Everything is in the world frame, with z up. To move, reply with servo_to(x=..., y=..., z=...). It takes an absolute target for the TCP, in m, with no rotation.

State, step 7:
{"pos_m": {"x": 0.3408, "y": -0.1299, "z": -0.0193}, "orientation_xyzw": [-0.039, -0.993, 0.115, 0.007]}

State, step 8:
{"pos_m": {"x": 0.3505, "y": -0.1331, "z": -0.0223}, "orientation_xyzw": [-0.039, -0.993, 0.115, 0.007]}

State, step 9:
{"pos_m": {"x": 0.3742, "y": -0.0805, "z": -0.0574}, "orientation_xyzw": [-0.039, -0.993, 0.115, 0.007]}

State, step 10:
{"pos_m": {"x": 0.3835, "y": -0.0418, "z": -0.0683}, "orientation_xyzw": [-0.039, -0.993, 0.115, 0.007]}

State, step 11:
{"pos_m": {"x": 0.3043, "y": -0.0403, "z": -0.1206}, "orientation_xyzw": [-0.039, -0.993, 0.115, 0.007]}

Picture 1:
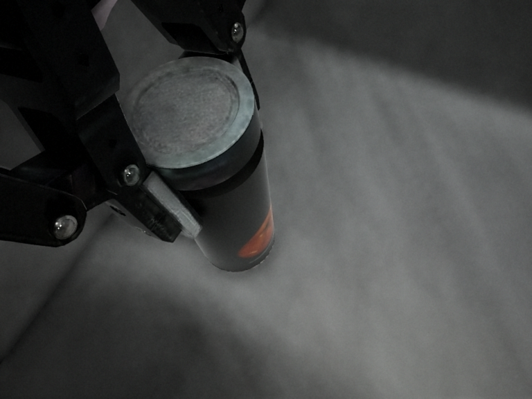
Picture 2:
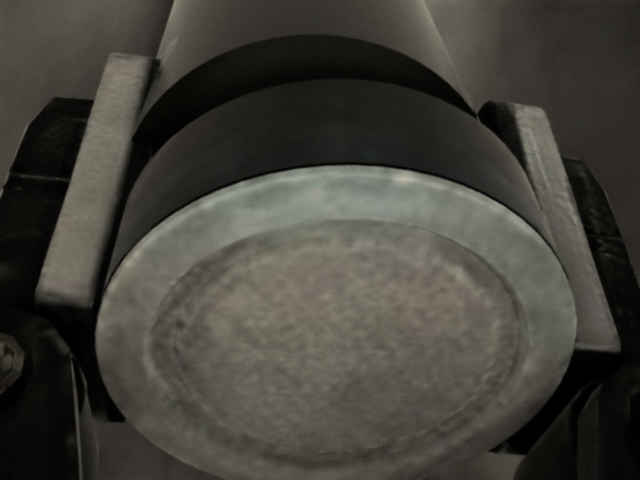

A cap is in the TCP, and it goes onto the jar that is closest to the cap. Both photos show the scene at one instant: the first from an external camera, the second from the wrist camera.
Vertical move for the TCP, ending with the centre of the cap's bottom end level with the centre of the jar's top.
servo_to(x=0.3043, y=-0.0403, z=-0.1293)
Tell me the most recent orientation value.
[-0.039, -0.993, 0.115, 0.007]
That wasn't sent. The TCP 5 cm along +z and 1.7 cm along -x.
servo_to(x=0.2873, y=-0.0403, z=-0.0706)
